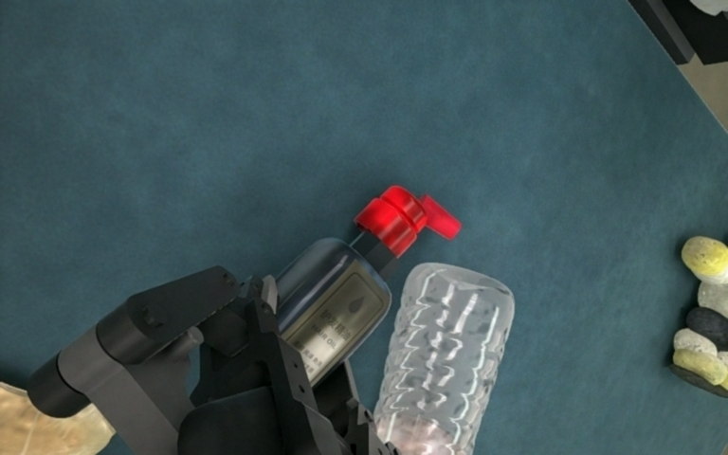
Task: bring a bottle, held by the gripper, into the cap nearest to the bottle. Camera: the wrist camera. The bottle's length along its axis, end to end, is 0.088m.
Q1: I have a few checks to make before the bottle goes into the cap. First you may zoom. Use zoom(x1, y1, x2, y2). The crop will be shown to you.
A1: zoom(220, 190, 450, 420)
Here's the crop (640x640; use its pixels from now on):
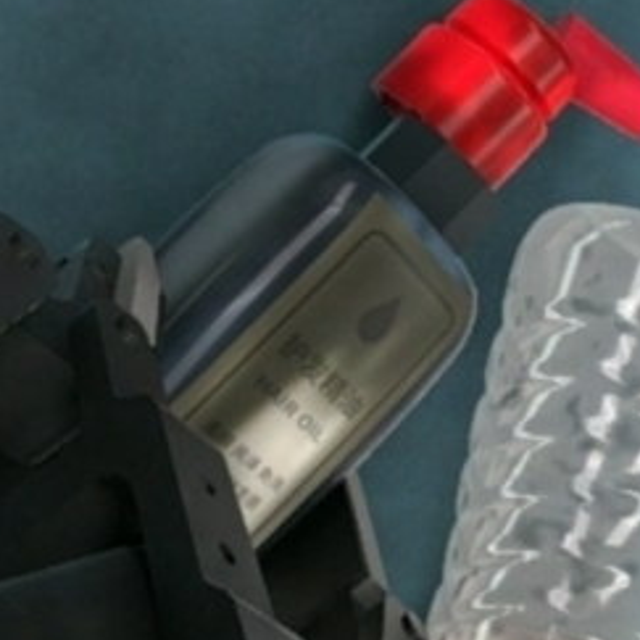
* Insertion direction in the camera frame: [0.69, -0.71, 0.13]
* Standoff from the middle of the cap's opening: 1.9 mm
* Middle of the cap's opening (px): (429, 140)
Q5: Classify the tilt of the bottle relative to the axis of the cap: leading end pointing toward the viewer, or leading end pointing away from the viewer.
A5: Away
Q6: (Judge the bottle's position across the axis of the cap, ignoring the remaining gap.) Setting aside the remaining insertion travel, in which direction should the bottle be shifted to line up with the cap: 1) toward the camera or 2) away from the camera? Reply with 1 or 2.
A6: 2
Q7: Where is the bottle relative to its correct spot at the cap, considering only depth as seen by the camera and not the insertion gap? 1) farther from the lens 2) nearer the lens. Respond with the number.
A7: 2
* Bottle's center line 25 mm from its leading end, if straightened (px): (354, 262)
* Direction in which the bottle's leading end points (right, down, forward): [0.70, -0.69, 0.20]
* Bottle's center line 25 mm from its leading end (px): (353, 261)
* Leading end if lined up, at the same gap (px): (422, 147)
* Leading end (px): (450, 162)
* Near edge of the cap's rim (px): (436, 132)
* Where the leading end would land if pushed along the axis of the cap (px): (457, 154)
